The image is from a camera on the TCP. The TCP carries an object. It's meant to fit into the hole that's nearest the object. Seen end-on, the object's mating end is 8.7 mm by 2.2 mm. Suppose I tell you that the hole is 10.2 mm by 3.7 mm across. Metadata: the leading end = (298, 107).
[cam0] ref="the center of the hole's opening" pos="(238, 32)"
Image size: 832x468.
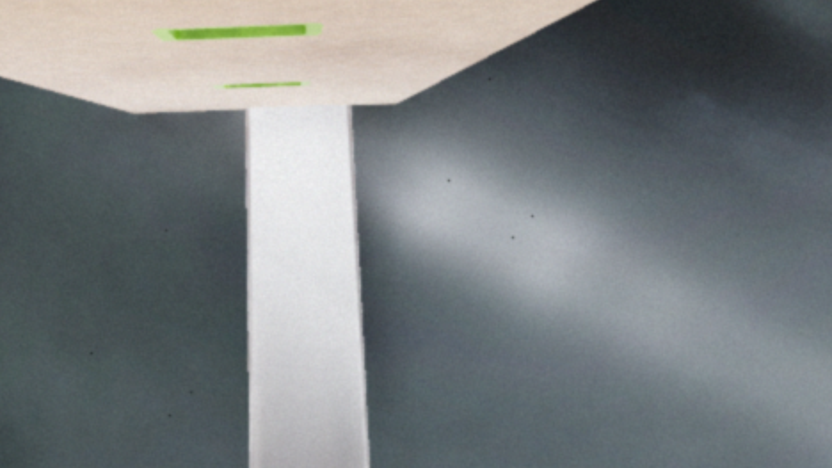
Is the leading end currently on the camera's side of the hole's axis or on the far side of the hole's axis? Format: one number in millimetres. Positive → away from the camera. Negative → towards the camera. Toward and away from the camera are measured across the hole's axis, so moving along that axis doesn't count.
3.7

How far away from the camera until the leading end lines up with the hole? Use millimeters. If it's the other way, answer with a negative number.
-3.7

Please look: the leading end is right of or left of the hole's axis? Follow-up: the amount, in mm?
right, 4.4 mm

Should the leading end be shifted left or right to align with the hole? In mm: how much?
left, 4.4 mm

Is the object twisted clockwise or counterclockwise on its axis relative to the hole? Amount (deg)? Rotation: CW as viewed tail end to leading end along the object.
counterclockwise, 2.3°

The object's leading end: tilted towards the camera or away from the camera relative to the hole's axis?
away

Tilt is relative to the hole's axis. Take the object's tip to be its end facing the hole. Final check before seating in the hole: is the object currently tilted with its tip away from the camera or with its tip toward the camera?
It is tilted with its tip 3.0° away from the camera.

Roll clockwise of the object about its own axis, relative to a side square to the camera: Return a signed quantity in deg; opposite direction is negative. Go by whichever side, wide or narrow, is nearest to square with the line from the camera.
-1.8
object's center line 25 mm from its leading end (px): (306, 433)
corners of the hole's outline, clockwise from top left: (166, 30), (307, 24), (306, 34), (176, 40)
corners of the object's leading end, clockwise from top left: (245, 107), (351, 104), (350, 107), (248, 110)
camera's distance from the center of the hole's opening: 4.6 cm
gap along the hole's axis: 5.5 mm
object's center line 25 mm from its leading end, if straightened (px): (310, 426)
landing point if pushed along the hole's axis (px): (295, 40)
